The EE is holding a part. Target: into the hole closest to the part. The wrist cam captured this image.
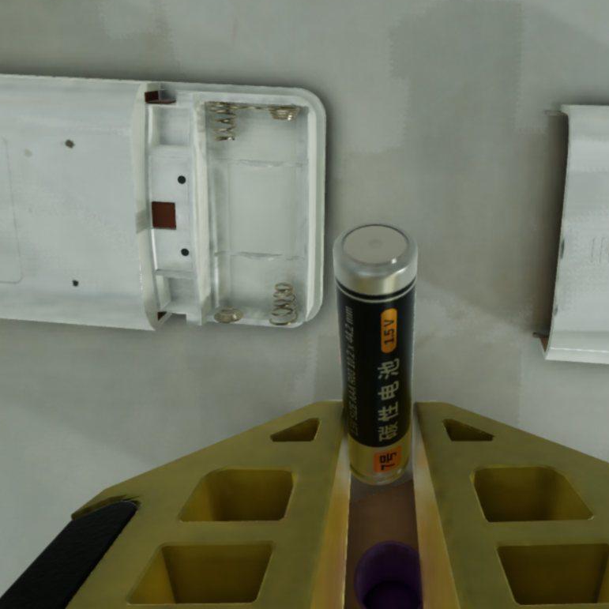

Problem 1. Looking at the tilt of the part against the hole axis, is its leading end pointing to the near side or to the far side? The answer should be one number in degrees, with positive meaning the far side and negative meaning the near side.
-1
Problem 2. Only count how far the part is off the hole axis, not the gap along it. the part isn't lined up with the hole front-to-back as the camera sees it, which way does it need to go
forward, toward the camera
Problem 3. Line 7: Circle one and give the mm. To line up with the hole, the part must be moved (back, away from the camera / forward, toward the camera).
Forward, toward the camera, 7.6 mm
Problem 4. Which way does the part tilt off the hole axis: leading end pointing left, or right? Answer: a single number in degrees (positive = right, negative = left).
0
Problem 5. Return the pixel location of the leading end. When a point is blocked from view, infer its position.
(377, 461)
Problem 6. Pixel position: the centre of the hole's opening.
(391, 580)
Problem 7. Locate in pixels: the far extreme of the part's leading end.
(377, 433)
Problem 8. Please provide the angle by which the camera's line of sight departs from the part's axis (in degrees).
32°
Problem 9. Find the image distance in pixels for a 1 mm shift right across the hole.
5.7
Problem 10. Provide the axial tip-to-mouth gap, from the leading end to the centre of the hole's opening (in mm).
24.6 mm
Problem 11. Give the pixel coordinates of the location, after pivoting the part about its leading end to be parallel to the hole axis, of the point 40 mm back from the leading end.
(372, 276)
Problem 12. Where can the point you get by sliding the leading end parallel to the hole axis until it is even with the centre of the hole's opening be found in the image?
(380, 535)
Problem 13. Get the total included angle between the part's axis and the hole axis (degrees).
1°
